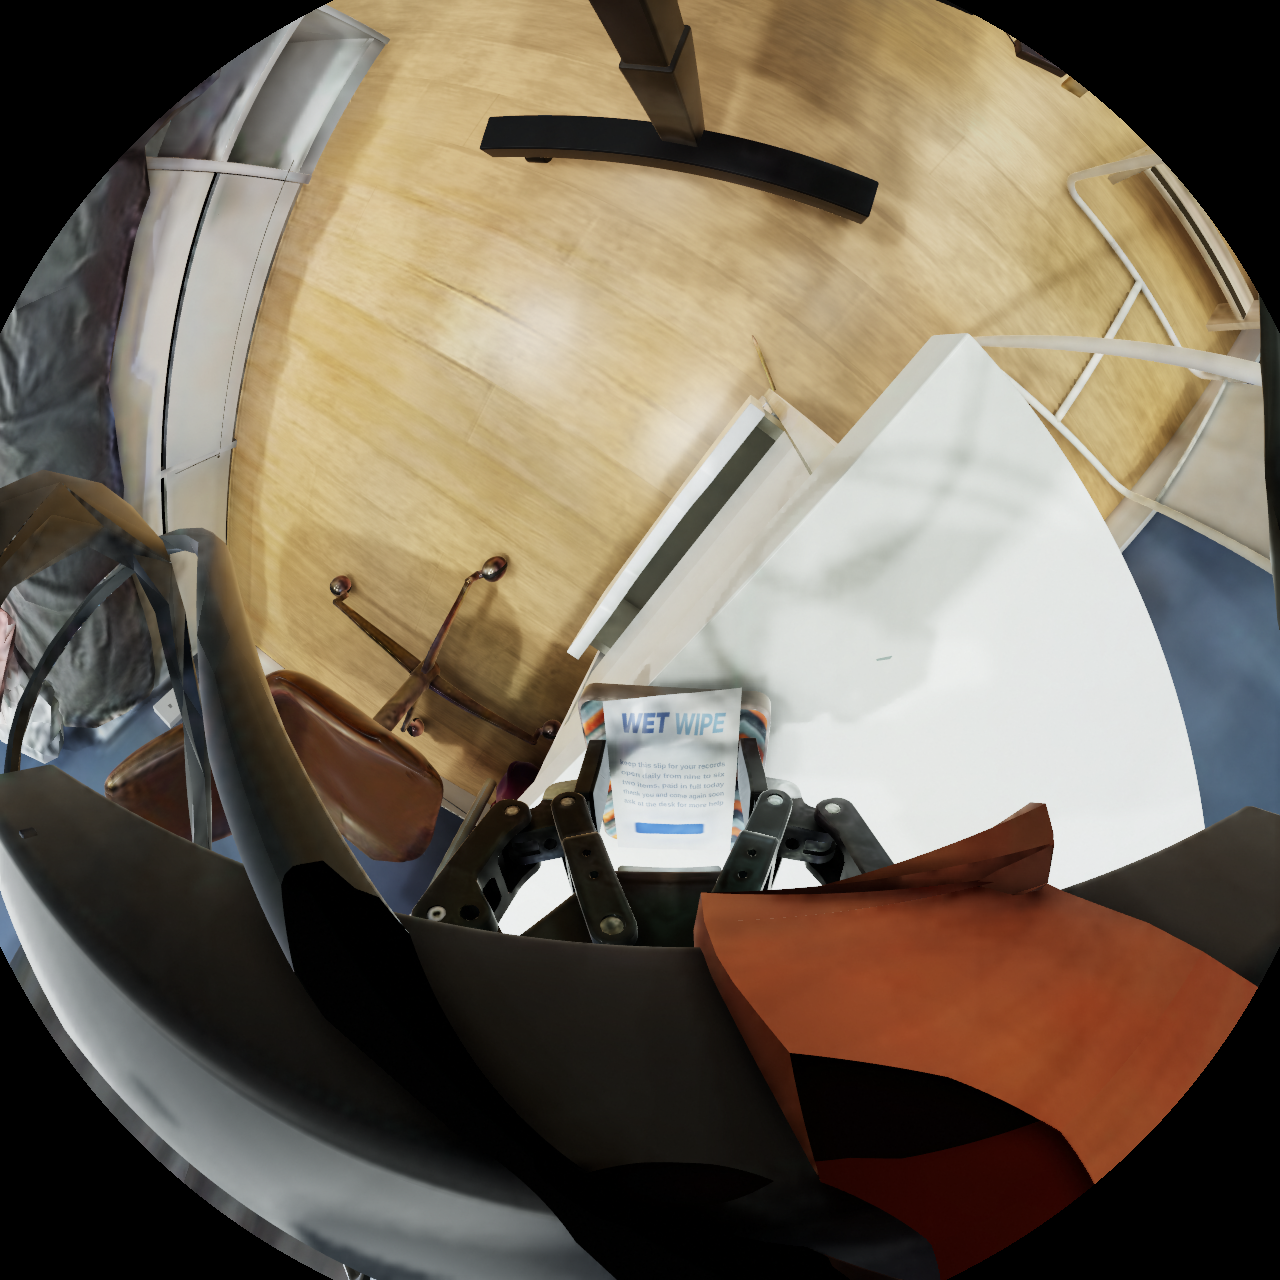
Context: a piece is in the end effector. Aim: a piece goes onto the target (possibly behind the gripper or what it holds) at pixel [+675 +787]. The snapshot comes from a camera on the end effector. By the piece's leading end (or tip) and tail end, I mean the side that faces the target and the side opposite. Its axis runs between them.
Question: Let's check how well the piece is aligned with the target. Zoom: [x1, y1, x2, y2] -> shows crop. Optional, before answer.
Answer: [460, 540, 850, 930]
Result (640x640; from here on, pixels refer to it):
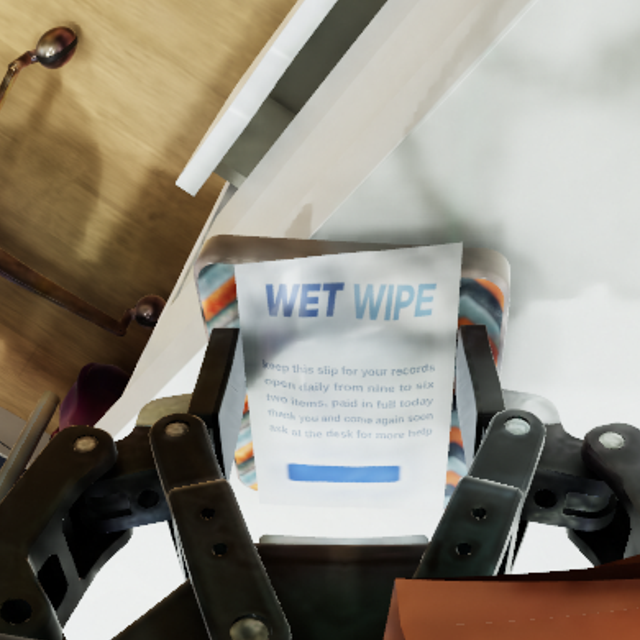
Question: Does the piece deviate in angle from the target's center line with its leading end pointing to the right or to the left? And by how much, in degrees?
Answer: 3.7 degrees left
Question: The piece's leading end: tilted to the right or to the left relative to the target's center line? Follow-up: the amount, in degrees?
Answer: 3.7 degrees left
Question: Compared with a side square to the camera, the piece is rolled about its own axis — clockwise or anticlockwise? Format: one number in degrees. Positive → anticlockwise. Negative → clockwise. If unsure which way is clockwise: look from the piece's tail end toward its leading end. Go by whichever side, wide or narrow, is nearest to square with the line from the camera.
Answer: +5.0
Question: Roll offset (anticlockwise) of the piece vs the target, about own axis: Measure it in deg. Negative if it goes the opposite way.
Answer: -0.1
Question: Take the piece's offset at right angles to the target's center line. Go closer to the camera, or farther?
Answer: Farther.
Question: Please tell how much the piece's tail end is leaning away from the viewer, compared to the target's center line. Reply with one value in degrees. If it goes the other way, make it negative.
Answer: -11.2
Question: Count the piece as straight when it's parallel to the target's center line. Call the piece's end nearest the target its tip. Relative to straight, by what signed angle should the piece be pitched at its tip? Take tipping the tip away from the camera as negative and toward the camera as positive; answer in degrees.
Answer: +11.2°
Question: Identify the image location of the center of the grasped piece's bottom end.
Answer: (349, 393)
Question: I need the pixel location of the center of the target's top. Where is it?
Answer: (352, 405)
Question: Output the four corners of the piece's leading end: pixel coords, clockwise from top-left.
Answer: (233, 249), (461, 250), (443, 507), (259, 502)
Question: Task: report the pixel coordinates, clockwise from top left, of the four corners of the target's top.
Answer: (187, 256), (513, 275), (480, 513), (238, 490)
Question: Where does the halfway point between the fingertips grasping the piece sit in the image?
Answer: (350, 348)
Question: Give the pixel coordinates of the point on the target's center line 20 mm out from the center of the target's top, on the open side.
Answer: (341, 461)
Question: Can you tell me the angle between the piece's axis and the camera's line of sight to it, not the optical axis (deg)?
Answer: 38.3
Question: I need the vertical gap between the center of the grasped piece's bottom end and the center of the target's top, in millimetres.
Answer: 10.1
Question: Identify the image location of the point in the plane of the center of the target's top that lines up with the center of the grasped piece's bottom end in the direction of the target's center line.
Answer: (354, 365)
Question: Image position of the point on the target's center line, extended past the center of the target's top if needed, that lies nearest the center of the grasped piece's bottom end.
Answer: (347, 432)
